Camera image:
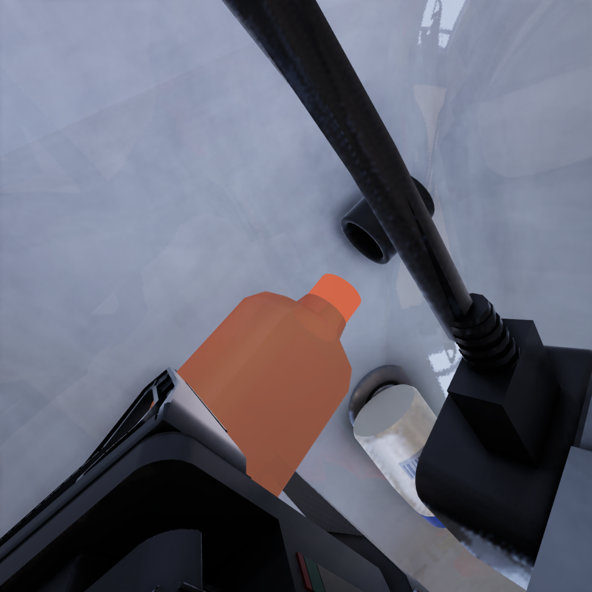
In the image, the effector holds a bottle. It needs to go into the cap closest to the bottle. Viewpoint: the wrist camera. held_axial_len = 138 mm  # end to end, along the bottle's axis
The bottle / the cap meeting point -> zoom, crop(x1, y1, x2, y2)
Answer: crop(170, 170, 450, 450)
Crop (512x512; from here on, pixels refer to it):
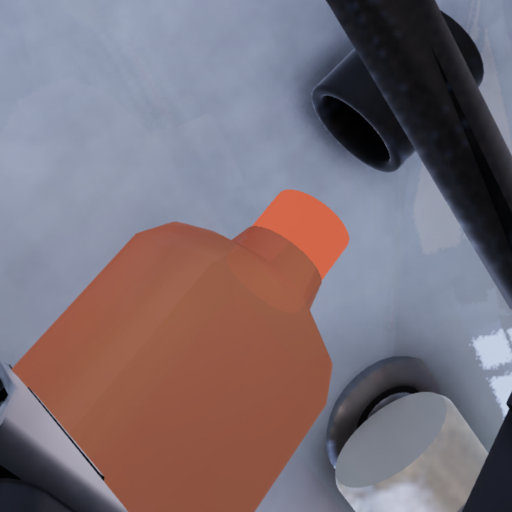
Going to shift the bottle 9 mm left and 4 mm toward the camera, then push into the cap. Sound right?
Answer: Not yet. Tilt the bottle's tail end 6 degrees left and 16 degrees away from the camera, pivoting on its leading end. Then make that move, and push it straight in.
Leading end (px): (312, 220)
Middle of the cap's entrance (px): (352, 132)
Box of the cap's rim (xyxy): [318, 96, 388, 165]
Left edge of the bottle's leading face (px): (279, 192)
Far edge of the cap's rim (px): (342, 143)
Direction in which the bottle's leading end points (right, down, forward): [0.60, -0.72, 0.35]
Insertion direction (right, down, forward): [0.71, -0.70, 0.08]
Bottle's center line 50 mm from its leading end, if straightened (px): (179, 354)
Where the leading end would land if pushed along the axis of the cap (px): (372, 159)
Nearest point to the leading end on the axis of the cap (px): (290, 194)
